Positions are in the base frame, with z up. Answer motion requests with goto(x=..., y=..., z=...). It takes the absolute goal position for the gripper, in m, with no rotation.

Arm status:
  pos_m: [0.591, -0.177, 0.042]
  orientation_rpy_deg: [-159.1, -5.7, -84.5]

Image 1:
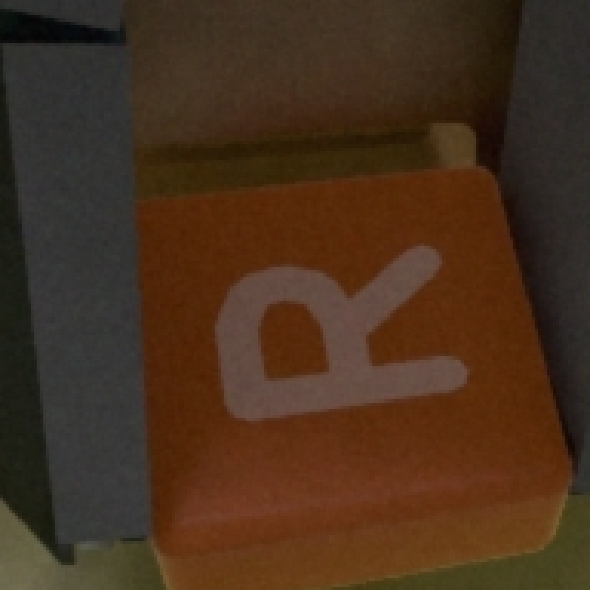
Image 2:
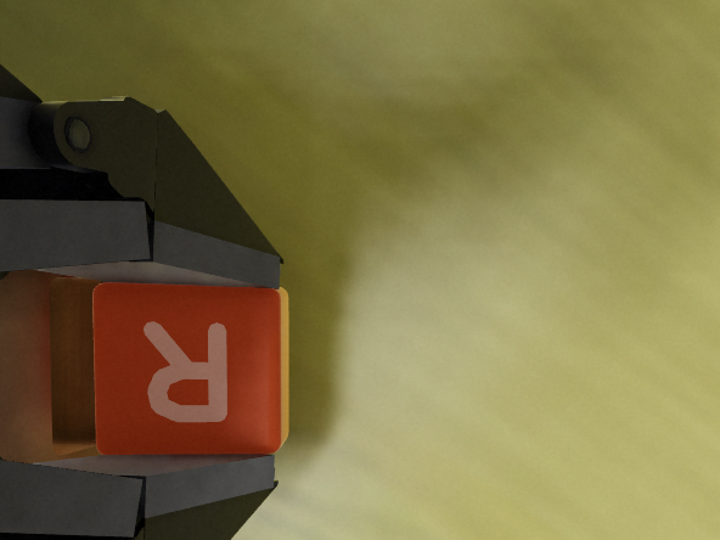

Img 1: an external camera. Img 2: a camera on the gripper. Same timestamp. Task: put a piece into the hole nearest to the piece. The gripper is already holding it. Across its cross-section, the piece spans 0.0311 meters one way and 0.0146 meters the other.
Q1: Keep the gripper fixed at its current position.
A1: goto(x=0.591, y=-0.177, z=0.042)
